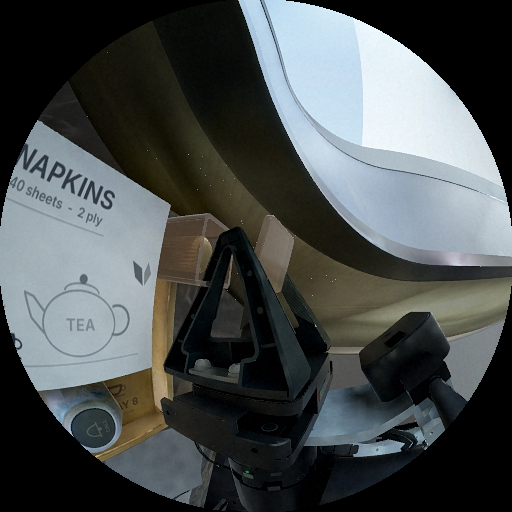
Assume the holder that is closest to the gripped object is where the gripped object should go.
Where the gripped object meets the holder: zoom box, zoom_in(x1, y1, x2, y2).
zoom_in(160, 170, 300, 310)
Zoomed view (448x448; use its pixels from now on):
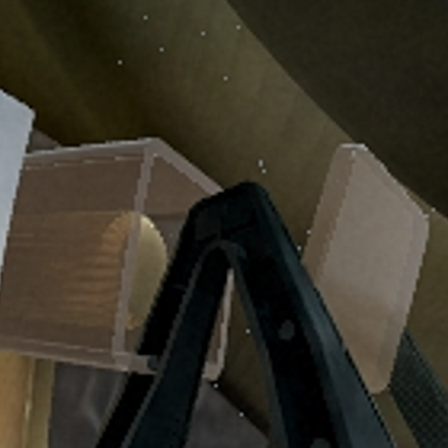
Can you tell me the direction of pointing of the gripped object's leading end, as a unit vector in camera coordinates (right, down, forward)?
[-0.83, -0.16, 0.53]
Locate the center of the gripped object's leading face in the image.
[357, 279]
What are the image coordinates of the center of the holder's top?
[188, 271]
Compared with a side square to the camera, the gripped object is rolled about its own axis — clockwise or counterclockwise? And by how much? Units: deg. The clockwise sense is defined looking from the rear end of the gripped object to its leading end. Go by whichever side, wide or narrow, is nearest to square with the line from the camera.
clockwise, 11°
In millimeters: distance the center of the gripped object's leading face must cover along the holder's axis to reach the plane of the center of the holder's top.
29.4 mm
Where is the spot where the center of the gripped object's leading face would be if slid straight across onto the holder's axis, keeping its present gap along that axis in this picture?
[343, 276]
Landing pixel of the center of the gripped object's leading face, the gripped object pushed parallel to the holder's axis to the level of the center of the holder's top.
[214, 274]
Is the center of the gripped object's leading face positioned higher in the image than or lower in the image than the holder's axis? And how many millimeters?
lower, 0.6 mm
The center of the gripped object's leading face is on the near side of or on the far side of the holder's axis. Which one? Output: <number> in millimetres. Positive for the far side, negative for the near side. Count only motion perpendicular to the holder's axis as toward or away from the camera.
+10.7
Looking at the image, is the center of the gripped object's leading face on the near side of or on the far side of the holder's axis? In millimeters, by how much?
far side, 10.7 mm
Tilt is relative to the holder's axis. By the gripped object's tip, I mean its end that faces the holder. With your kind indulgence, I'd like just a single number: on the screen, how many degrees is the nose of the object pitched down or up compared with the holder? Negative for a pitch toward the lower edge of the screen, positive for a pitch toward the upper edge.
+8°
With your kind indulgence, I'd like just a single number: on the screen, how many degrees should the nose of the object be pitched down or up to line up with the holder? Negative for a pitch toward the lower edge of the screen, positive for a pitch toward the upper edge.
-8°
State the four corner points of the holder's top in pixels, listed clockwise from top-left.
[148, 128], [243, 204], [222, 381], [109, 370]
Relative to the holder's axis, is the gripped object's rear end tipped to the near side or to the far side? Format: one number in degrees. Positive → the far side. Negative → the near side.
-15
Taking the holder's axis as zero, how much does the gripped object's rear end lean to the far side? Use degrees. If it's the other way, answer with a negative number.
-15
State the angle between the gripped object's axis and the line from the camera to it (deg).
63°
